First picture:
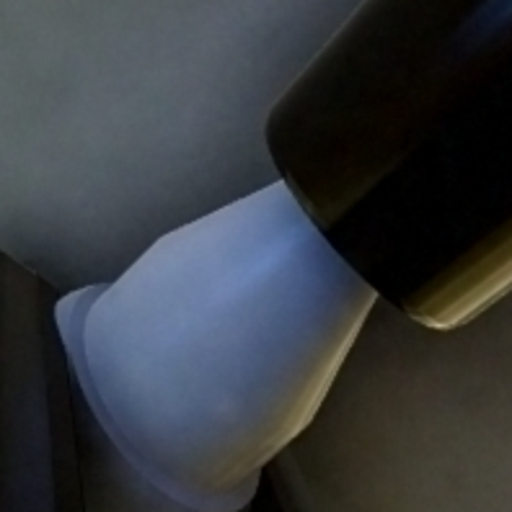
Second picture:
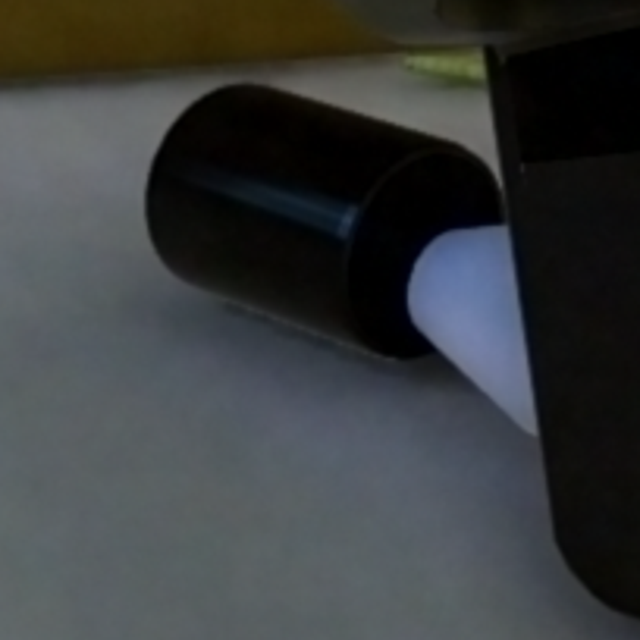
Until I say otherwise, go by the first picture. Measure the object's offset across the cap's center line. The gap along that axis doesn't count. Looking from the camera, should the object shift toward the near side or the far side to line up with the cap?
Near side
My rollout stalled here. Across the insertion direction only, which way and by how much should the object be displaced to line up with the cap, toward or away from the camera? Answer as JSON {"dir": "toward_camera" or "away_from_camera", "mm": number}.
{"dir": "toward_camera", "mm": 2.0}
